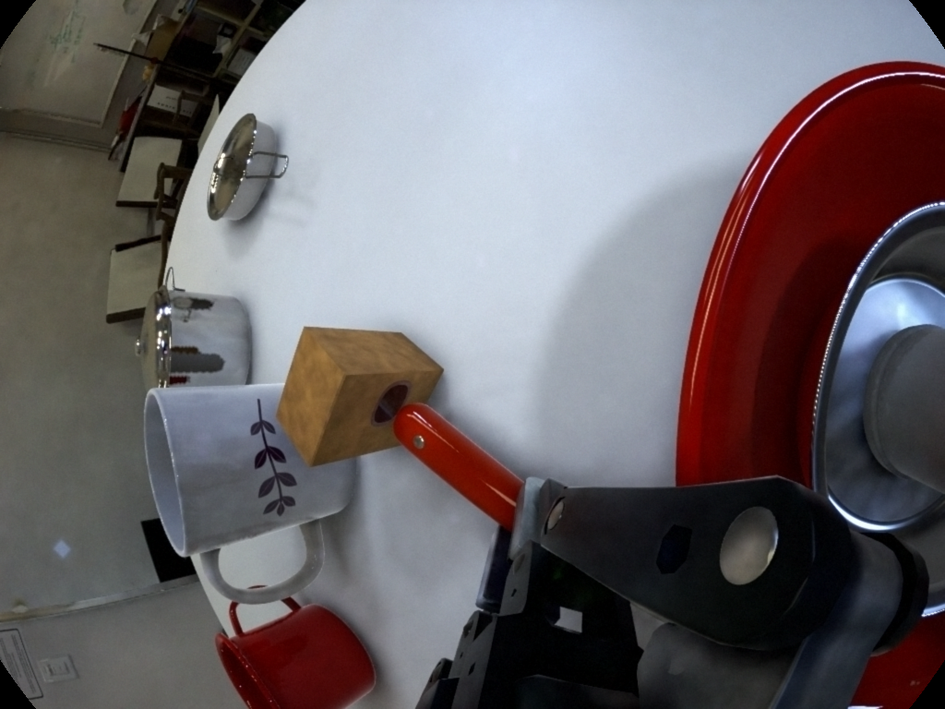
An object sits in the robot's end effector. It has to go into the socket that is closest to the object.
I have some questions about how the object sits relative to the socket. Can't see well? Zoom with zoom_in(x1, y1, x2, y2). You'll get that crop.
zoom_in(350, 350, 530, 530)
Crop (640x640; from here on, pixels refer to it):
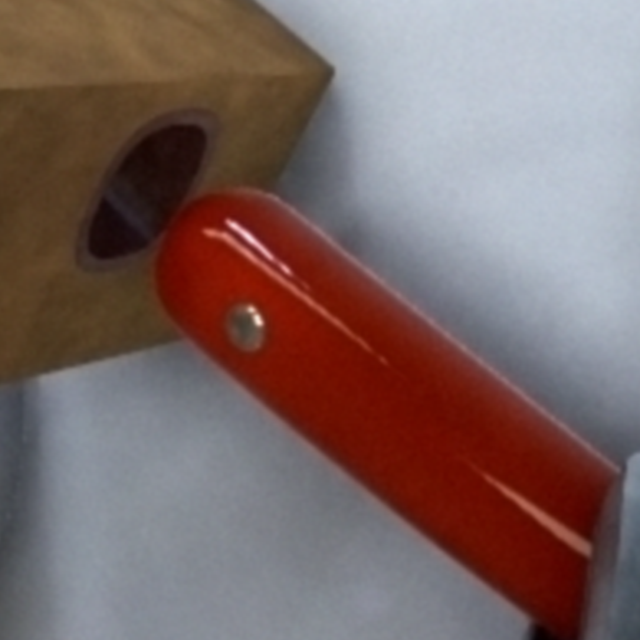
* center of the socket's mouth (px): (147, 193)
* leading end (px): (182, 227)
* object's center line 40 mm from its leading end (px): (458, 452)
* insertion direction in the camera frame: [-0.70, -0.55, 0.45]
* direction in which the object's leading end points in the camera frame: [-0.74, -0.47, 0.49]
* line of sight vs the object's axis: 57°
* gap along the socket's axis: 6 mm
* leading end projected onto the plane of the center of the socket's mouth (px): (148, 192)
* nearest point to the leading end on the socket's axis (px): (181, 227)

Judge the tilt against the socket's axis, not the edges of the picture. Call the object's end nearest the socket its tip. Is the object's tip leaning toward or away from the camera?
It's leaning away from the camera.

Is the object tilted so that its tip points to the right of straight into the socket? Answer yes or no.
no
